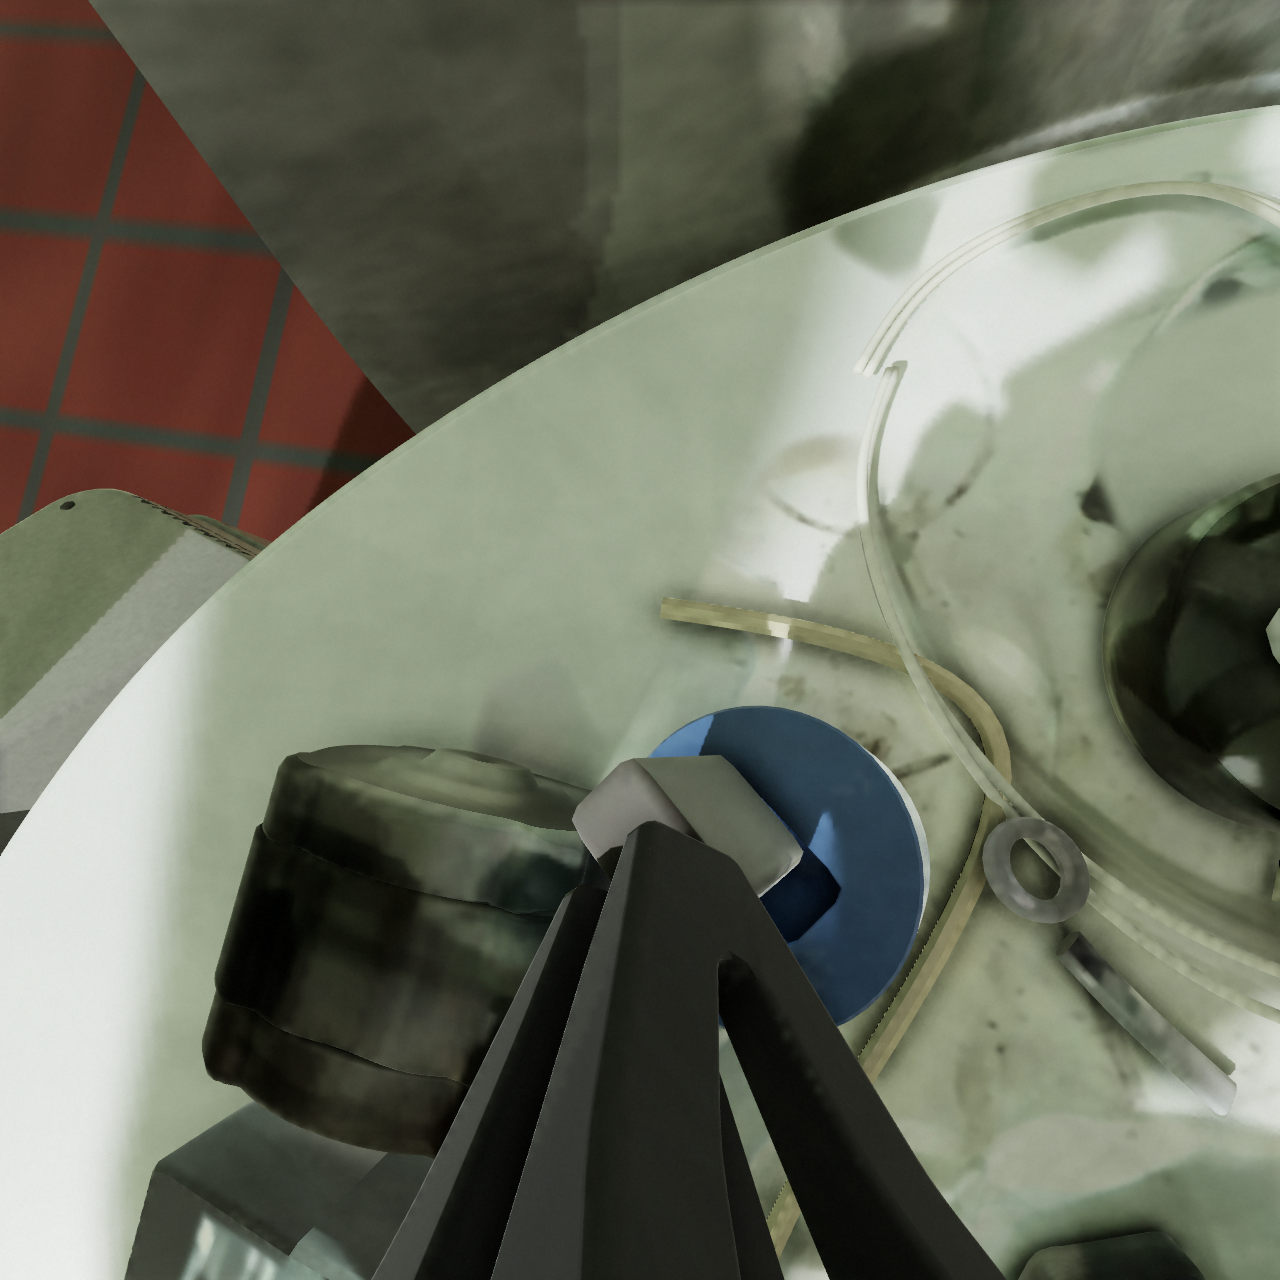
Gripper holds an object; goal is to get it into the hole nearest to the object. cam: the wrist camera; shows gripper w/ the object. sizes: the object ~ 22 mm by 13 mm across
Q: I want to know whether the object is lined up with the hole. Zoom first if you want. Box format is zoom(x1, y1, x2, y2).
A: zoom(530, 660, 960, 1090)
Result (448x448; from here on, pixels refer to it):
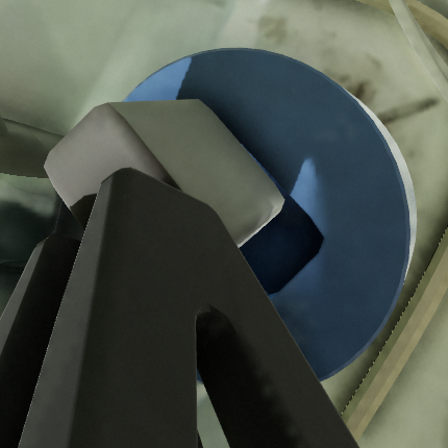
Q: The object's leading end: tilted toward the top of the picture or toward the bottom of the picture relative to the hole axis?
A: Up
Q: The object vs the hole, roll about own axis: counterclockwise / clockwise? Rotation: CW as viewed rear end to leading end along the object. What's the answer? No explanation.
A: Clockwise
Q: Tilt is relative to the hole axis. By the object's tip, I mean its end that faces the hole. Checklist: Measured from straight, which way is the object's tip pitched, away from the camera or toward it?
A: The tip is pitched 2° toward the camera.
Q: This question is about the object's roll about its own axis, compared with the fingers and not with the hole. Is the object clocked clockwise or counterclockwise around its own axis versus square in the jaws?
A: Counterclockwise
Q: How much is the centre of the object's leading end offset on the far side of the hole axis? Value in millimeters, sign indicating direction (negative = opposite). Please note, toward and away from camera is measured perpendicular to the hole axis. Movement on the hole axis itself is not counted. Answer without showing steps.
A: 0.9
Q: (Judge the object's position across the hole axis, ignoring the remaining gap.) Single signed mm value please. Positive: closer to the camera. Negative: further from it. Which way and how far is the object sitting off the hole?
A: -0.9
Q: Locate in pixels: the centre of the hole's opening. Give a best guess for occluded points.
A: [231, 211]
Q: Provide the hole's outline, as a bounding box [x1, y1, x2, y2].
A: [142, 113, 331, 317]
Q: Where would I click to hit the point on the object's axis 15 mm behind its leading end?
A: [184, 182]
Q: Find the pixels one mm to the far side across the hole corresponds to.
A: 6.0
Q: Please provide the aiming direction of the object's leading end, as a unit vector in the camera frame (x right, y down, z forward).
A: [0.43, 0.14, 0.89]
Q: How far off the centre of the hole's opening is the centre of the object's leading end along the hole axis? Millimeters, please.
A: 1.9 mm
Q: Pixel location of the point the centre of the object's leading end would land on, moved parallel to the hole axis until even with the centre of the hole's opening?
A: [219, 171]
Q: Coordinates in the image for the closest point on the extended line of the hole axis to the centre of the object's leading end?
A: [228, 211]
